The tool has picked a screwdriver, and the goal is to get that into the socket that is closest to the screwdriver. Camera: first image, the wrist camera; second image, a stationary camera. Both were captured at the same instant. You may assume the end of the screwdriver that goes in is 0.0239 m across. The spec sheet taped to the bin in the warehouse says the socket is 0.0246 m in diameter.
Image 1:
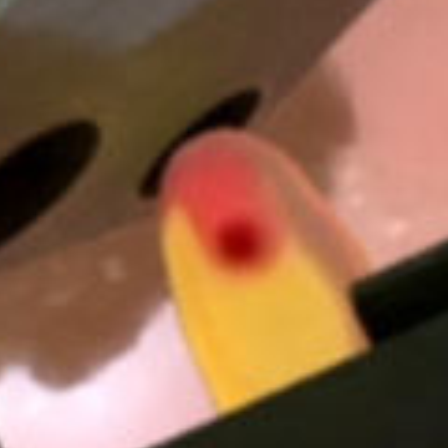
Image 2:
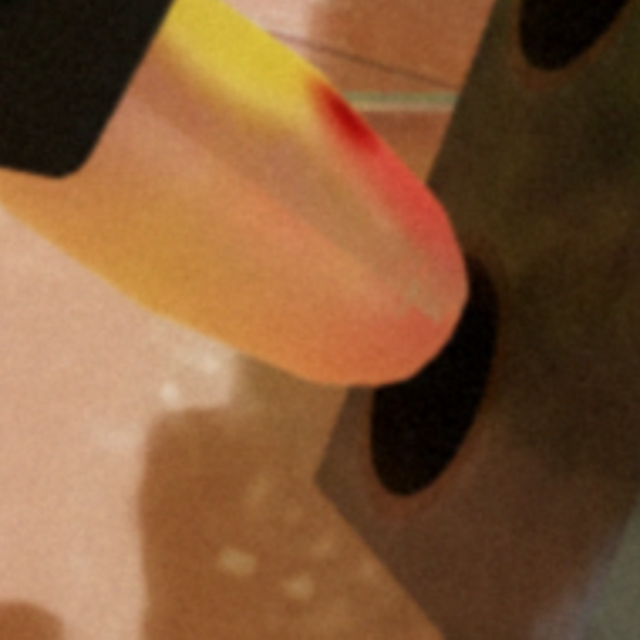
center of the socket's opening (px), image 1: [201, 144]
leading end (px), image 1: [201, 143]
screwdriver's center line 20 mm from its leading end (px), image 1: [257, 261]
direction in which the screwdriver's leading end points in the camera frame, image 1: [-0.43, -0.88, 0.18]
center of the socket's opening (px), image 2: [429, 372]
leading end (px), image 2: [441, 338]
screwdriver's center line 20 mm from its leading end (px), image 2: [273, 219]
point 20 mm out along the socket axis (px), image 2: [244, 309]
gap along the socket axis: 1 mm
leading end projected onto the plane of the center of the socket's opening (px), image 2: [451, 341]
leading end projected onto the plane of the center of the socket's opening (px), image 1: [196, 138]

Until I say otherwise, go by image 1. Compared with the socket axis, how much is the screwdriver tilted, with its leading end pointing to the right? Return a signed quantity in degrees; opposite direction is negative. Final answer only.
15

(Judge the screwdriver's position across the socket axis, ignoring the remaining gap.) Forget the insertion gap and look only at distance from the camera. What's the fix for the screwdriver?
Move it away from the camera.

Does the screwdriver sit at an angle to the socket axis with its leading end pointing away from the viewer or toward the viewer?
away
